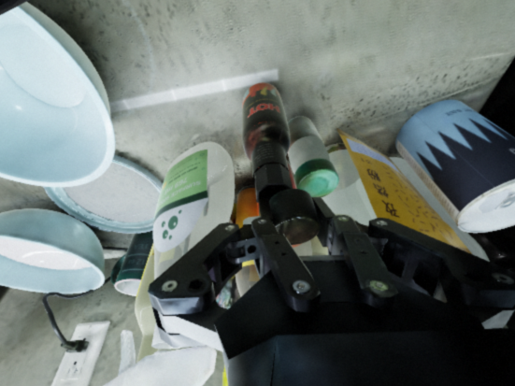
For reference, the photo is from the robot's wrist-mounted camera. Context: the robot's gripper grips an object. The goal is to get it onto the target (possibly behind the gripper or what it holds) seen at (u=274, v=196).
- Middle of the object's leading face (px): (289, 204)
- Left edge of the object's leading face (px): (267, 208)
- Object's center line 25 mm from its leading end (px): (295, 231)
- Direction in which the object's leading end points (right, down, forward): [-0.03, -0.75, 0.67]
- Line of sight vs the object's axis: 49 deg
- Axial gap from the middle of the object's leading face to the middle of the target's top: 4.5 mm
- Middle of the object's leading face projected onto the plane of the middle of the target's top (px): (288, 200)
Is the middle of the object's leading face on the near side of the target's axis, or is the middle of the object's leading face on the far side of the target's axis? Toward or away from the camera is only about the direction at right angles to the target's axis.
Far side
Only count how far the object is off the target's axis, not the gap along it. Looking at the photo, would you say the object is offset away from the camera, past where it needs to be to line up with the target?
Yes
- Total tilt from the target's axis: 1 deg
